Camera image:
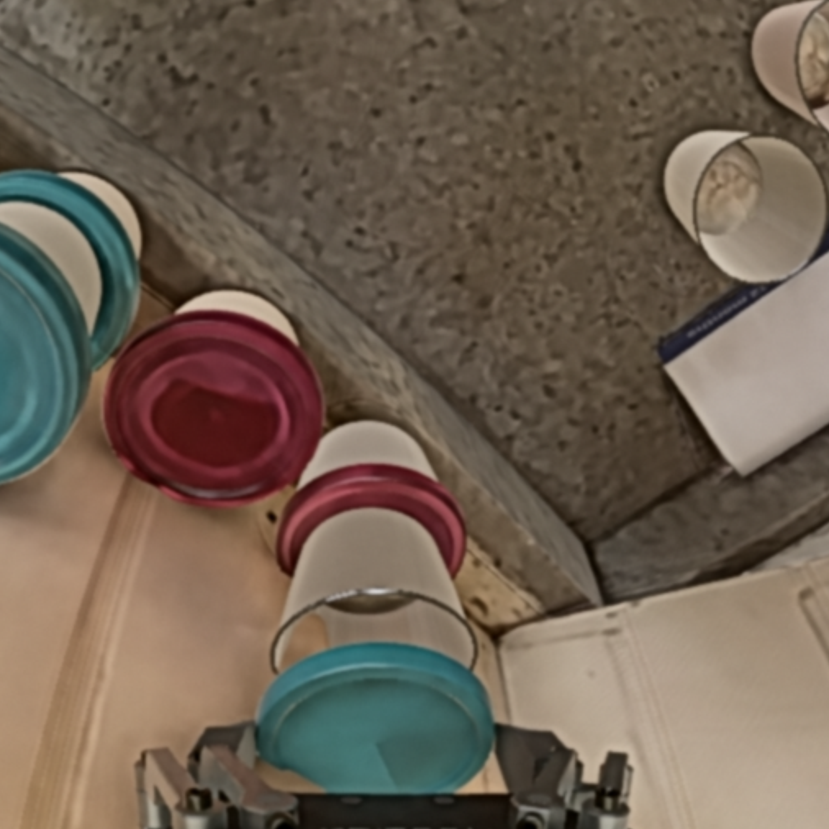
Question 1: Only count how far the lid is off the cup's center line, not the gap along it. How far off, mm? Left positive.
1 mm
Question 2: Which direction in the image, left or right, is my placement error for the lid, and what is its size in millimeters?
Left, 1 mm
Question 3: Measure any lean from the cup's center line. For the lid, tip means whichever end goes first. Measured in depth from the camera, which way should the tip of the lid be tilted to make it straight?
Toward the camera
